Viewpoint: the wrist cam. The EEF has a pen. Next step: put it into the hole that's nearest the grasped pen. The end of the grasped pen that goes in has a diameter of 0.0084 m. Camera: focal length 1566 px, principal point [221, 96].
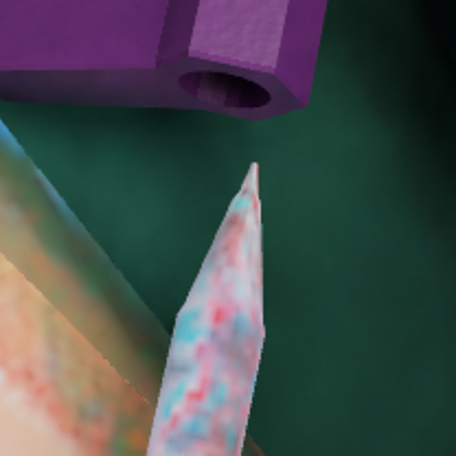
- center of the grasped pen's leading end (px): [254, 163]
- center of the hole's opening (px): [224, 90]
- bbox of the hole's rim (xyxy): [178, 71, 270, 108]
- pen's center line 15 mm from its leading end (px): [223, 313]
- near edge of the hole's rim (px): [227, 73]
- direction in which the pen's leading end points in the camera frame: [0.20, -0.92, 0.33]
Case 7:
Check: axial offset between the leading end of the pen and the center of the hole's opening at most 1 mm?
no
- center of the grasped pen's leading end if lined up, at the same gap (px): [209, 163]
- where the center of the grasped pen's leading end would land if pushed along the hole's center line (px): [269, 89]
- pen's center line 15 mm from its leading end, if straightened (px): [225, 313]
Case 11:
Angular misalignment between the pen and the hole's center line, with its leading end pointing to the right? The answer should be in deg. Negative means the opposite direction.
0
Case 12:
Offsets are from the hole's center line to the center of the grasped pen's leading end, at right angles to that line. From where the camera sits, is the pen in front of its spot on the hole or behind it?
in front
